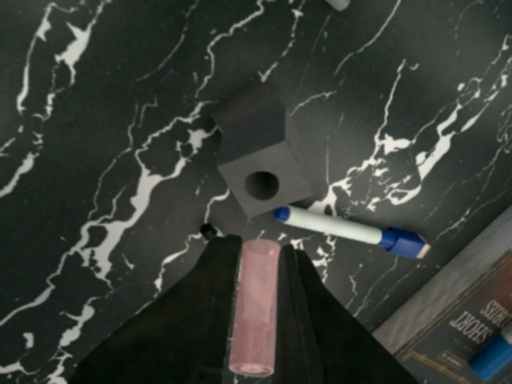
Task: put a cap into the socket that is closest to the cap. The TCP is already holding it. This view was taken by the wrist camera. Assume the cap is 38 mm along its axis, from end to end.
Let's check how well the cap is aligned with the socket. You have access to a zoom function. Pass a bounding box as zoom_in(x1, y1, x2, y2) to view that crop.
zoom_in(70, 74, 380, 384)
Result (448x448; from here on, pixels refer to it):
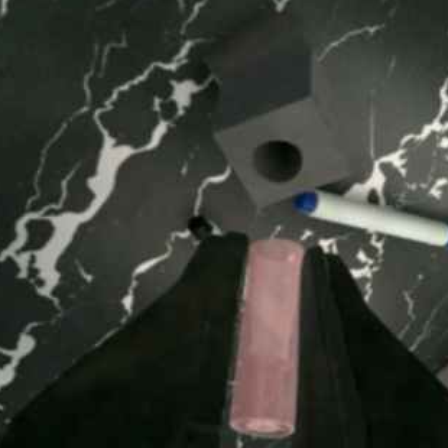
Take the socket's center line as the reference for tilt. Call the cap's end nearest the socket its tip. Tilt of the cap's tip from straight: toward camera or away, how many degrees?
Toward, 22°
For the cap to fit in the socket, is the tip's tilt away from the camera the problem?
No
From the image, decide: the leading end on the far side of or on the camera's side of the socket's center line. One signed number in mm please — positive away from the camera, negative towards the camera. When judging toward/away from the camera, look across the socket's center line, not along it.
-5.3
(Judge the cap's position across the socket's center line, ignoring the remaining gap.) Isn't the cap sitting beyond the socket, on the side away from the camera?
No
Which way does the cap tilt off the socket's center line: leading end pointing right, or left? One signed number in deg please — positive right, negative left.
1
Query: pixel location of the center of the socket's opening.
(277, 161)
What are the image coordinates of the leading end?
(278, 250)
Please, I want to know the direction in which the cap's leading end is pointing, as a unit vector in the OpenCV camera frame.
[0.08, -0.84, 0.54]
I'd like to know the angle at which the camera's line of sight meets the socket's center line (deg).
35 degrees
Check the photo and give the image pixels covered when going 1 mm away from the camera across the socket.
3.1
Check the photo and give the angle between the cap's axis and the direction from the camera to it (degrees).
63 degrees
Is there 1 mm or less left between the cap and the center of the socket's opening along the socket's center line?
No
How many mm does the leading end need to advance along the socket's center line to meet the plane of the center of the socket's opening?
41.2 mm
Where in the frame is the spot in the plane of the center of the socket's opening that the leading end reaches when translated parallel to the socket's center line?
(284, 145)
